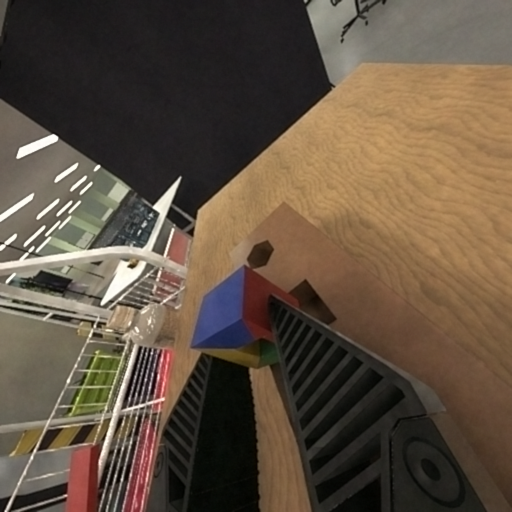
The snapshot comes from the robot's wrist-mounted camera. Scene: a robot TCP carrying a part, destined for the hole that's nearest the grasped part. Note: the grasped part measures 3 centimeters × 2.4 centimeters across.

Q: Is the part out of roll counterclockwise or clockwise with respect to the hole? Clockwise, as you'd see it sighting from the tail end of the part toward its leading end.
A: clockwise
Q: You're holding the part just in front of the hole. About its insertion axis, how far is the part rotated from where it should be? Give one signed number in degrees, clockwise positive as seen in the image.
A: +15°
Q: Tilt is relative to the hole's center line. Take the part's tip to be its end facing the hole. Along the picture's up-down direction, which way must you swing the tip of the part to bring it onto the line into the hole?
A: Upward
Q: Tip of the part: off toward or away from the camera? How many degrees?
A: Toward, 12°
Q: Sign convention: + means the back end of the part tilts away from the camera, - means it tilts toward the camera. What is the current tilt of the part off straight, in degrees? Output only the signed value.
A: +12
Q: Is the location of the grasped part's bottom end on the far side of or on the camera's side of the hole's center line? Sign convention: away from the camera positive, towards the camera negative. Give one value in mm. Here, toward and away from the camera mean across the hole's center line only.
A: 2.7
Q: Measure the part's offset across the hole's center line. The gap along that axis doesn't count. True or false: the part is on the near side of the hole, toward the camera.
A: False
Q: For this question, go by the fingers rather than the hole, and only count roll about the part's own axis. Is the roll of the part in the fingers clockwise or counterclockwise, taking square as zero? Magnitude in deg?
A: clockwise, 1°
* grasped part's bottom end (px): (277, 333)
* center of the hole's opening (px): (294, 315)
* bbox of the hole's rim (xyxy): [263, 278, 337, 358]
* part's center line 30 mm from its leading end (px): (229, 310)
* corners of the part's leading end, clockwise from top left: (256, 322), (298, 299), (309, 350), (256, 369)
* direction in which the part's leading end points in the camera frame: [0.71, 0.53, 0.46]
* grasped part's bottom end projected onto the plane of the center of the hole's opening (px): (282, 335)
